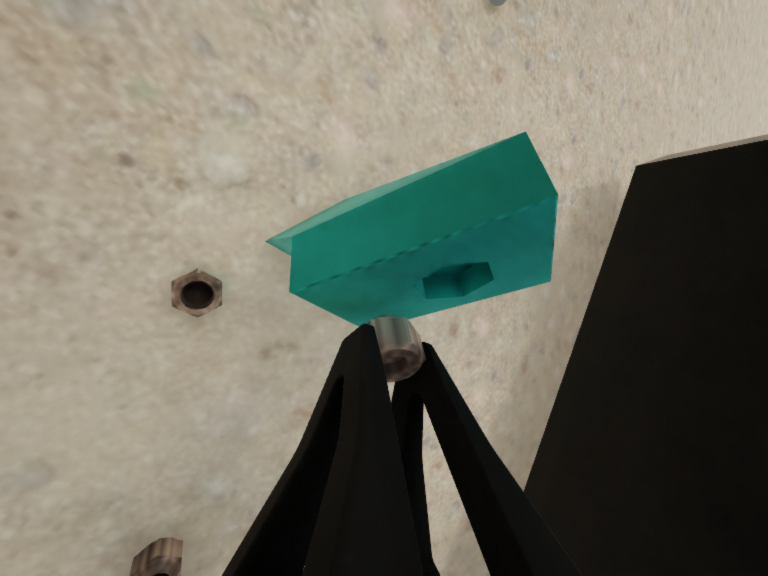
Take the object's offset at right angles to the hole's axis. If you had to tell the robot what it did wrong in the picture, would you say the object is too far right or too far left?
I'd say it's too far left.

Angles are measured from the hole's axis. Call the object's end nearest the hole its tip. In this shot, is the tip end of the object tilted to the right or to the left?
It's tilted to the left.

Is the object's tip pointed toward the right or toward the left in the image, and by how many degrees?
Toward the left, 5°

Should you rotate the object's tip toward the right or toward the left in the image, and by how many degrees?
Toward the right, 5°

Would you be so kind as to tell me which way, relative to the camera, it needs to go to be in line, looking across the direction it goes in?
Toward the camera

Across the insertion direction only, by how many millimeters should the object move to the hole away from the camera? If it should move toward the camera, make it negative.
-3.5 mm

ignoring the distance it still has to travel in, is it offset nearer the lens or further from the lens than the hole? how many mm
further from the lens, 3.5 mm

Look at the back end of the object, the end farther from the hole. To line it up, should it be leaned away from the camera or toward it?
Away

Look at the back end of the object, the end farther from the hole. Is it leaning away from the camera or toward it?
Toward it
